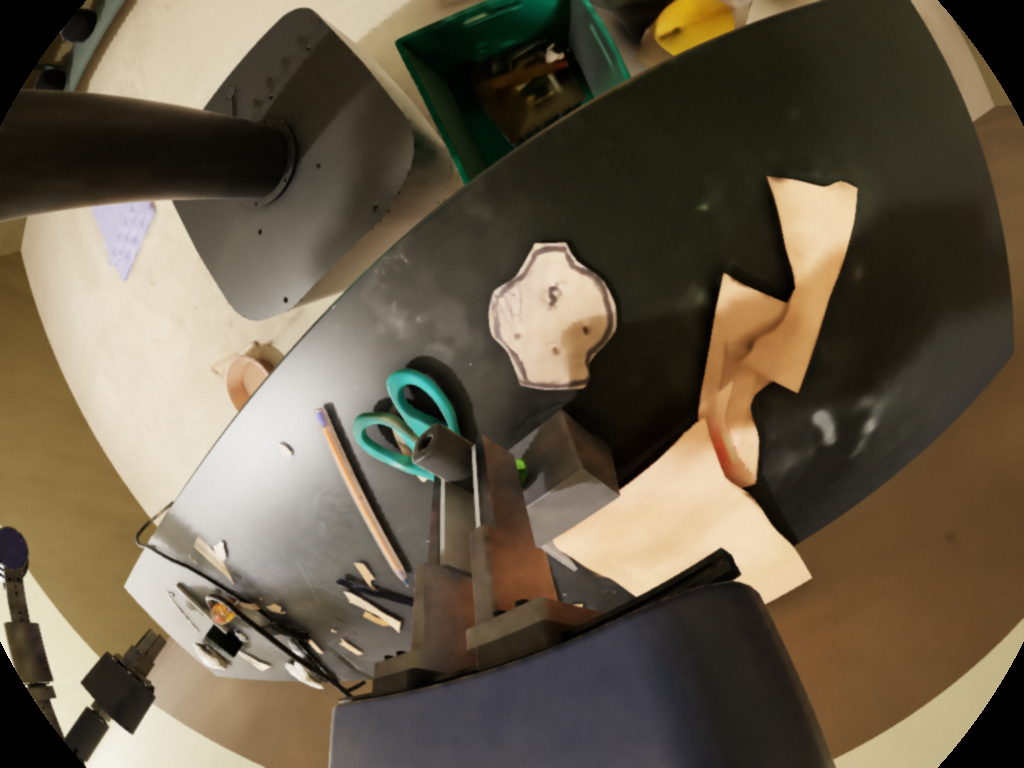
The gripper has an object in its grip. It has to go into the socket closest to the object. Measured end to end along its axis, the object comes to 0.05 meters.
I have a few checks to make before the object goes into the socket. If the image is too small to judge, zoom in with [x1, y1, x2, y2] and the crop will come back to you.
[370, 390, 560, 580]
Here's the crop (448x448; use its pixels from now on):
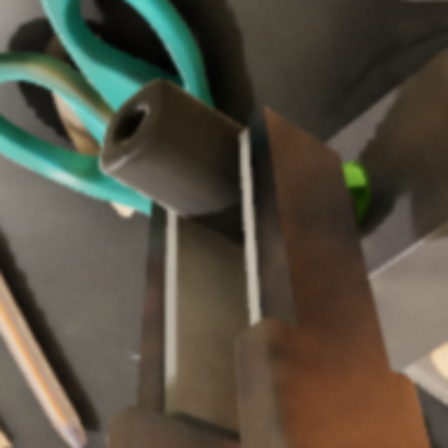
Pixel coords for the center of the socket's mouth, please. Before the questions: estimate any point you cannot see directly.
[330, 210]
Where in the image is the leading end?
[322, 234]
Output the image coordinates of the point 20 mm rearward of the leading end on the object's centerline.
[251, 192]
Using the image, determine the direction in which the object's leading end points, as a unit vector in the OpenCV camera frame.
[0.67, 0.54, 0.51]
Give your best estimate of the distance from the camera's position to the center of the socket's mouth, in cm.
19.7 cm
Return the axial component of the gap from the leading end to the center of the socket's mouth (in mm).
3.8
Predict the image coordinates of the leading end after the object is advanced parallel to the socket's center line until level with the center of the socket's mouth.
[335, 241]
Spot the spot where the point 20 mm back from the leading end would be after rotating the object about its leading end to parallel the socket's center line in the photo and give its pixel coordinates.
[250, 190]
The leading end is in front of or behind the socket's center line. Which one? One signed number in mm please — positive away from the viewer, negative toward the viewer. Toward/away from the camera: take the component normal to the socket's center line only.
-7.2
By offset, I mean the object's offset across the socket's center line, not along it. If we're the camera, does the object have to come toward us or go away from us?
away from us
